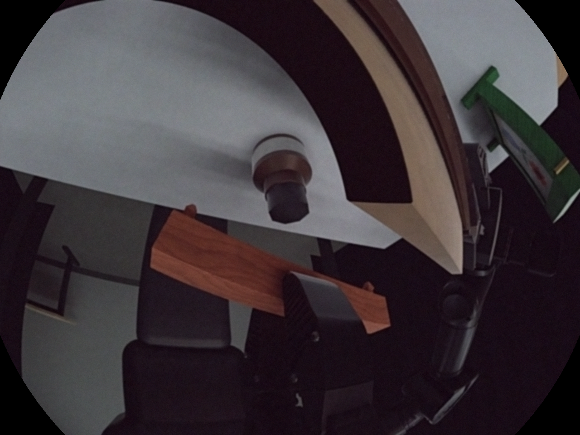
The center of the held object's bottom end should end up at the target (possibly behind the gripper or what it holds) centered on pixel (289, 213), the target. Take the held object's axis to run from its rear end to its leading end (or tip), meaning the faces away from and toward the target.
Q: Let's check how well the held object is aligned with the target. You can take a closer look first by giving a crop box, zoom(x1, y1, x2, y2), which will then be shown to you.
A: zoom(110, 110, 380, 380)
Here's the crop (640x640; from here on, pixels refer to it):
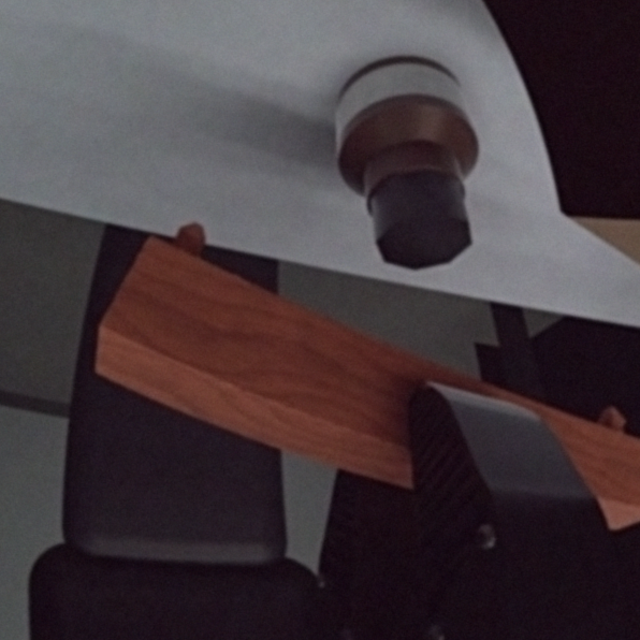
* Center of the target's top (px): (424, 243)
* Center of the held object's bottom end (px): (441, 340)
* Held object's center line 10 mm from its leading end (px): (440, 370)
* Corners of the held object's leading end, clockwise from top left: (194, 219), (616, 407), (606, 412), (189, 231)
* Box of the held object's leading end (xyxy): [189, 219, 616, 412]
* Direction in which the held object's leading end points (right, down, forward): [0.04, -0.69, 0.73]
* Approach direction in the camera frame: [-0.14, -0.82, 0.55]
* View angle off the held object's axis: 53°
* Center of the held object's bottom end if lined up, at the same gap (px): (442, 345)
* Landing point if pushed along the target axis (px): (423, 237)
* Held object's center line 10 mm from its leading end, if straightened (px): (447, 373)
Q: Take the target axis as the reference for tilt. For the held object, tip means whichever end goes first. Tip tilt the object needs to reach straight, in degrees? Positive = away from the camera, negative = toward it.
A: -14°
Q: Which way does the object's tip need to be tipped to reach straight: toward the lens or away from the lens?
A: Toward the lens, by 14°.
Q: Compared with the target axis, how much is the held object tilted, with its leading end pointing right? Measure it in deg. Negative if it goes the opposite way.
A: 9
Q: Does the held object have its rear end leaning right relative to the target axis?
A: No
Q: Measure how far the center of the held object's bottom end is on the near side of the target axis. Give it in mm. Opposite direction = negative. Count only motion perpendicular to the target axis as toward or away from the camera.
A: 3.6
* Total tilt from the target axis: 17°
